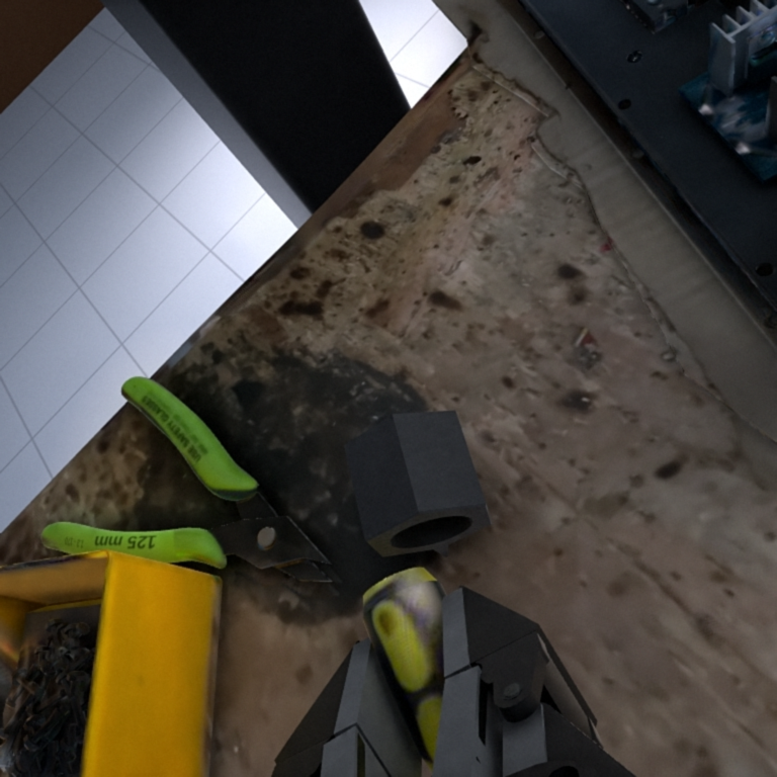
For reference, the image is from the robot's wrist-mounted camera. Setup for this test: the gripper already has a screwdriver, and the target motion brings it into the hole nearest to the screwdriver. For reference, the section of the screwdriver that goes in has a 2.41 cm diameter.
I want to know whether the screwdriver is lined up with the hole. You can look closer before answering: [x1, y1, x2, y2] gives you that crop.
[240, 490, 510, 760]
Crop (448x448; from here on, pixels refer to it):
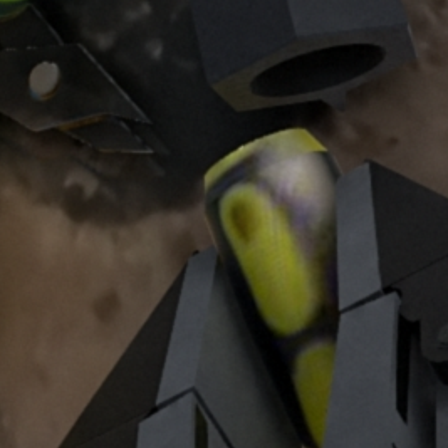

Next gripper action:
Swing the screwdriver's tail end 10° left, pivoting on its leading end. Shift the screwdriver 14.2 mm right. Then slide it straight in.

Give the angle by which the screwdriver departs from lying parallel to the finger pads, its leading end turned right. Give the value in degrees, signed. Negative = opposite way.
-1

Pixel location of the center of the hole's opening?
(317, 71)

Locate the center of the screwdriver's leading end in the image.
(252, 147)

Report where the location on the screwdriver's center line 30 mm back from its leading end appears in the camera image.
(329, 323)

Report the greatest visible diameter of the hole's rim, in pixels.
143 px

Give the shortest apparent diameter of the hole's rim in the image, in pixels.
40 px

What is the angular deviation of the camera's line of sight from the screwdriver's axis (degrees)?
76°

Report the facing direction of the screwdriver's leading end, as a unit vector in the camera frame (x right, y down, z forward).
[-0.40, -0.78, 0.48]

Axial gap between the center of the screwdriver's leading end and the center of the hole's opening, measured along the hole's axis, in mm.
9.8 mm

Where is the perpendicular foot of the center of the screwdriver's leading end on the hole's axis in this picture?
(332, 126)

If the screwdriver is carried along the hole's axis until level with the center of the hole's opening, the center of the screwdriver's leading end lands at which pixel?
(239, 92)
